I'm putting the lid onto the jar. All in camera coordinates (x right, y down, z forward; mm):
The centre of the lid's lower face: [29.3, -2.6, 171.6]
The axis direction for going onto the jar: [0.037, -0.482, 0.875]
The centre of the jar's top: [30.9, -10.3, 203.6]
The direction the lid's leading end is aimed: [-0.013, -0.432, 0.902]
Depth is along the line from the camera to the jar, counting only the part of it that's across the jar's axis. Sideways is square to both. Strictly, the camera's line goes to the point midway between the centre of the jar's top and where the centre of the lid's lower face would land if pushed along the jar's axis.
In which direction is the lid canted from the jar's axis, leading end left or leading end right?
left

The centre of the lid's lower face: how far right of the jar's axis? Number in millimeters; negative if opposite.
+2.0

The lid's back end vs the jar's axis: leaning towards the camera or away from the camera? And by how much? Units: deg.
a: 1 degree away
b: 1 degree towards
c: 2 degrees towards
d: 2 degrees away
c

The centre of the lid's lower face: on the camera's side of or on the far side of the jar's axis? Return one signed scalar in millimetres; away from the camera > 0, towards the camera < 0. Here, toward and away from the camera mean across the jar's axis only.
-8.4
